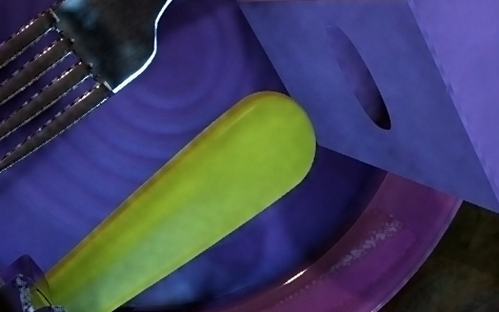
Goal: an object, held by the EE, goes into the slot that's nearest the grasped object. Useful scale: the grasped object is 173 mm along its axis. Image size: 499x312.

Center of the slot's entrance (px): (359, 79)
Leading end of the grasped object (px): (306, 114)
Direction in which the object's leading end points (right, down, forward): [0.78, -0.61, 0.11]
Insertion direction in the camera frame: [0.79, -0.60, 0.12]
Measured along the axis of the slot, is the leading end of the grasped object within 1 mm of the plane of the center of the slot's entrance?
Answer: No
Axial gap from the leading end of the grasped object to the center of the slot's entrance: 13.7 mm
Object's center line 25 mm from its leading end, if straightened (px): (216, 182)
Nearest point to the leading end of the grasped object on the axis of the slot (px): (310, 116)
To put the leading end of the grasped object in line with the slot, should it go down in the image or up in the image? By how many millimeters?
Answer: 0.8 mm down
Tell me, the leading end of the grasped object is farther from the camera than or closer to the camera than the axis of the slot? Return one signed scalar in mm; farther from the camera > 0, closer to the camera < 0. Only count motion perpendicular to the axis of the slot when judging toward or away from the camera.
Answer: +1.8
